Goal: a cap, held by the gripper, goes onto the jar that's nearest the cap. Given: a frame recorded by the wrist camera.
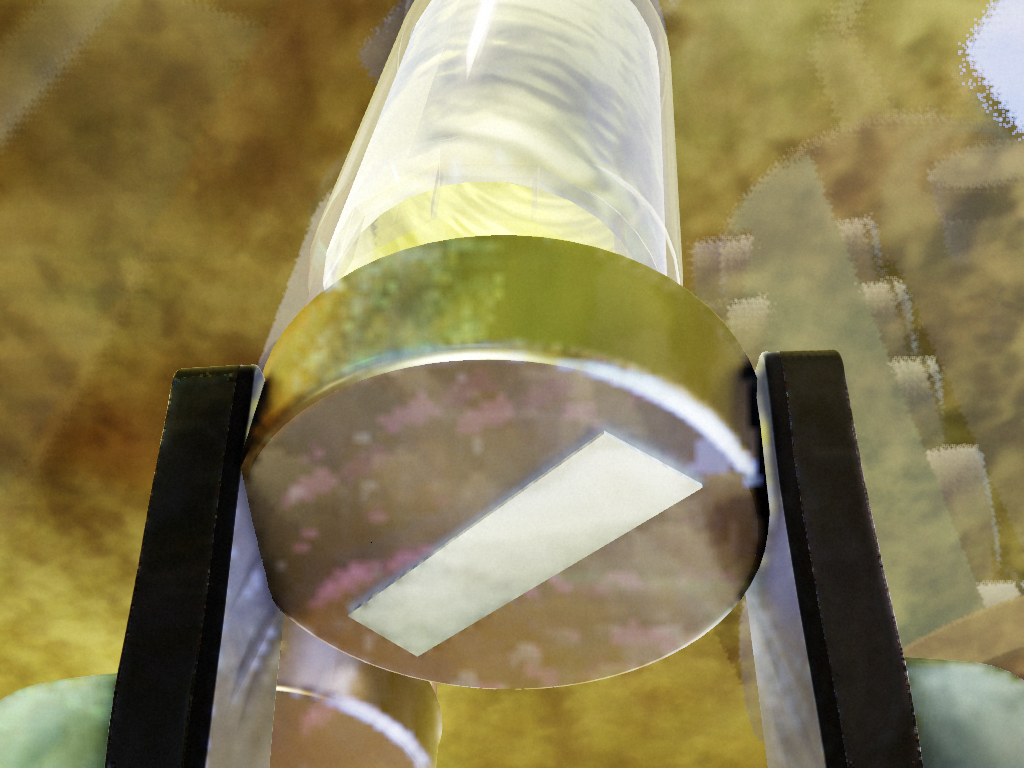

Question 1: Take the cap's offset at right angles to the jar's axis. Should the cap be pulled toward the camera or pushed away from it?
pushed

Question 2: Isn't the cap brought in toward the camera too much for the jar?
Yes

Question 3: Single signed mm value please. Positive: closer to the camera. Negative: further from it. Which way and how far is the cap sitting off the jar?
5.2

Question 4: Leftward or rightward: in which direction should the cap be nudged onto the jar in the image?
Leftward

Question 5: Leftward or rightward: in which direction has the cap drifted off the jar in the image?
Rightward

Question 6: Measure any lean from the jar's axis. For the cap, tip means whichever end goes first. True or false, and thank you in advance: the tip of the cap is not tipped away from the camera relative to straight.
True
